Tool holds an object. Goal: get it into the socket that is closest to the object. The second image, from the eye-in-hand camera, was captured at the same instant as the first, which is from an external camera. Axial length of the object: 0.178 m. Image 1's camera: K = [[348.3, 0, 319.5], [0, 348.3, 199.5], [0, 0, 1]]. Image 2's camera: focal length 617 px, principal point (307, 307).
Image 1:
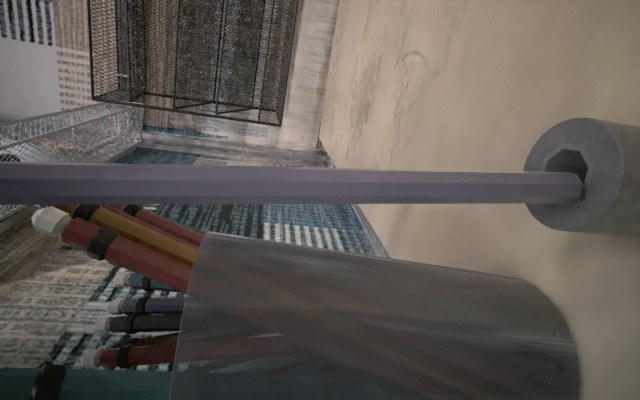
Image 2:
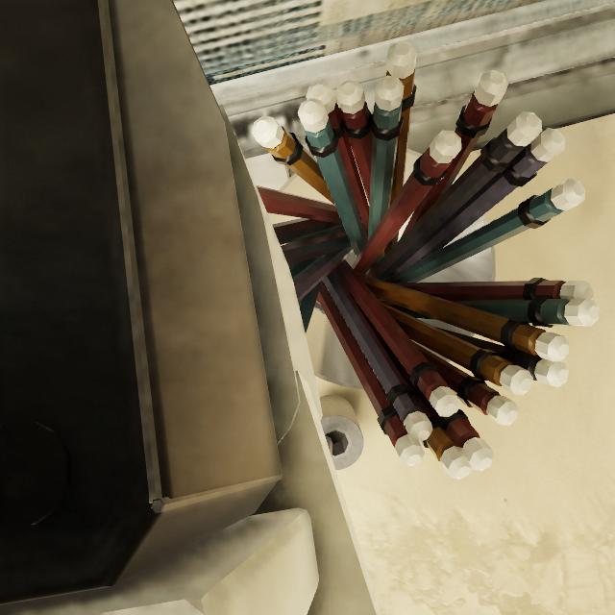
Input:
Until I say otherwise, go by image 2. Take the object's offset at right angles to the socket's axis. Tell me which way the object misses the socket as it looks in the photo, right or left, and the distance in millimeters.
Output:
Left, 4.7 millimeters
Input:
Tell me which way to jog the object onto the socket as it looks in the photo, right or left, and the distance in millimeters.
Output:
Right, 4.7 millimeters
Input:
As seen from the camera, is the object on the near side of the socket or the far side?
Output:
near
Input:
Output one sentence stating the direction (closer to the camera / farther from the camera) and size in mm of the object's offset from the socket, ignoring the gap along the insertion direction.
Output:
The object is 1.5 mm closer to the camera.
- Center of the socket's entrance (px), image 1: (563, 174)
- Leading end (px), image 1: (571, 187)
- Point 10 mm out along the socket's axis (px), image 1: (527, 169)
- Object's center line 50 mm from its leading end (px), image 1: (360, 185)
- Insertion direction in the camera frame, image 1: [0.98, 0.10, 0.18]
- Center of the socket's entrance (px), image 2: (335, 443)
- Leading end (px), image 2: (325, 442)
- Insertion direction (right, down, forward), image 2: [-0.02, -0.10, 0.99]
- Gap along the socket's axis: 1.4 mm
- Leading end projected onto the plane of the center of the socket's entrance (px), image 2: (324, 441)
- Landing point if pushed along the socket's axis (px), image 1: (576, 188)
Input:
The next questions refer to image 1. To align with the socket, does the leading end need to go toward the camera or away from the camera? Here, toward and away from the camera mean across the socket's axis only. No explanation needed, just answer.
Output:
Away
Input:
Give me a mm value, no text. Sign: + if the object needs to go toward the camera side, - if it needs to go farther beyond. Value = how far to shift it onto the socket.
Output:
-4.1
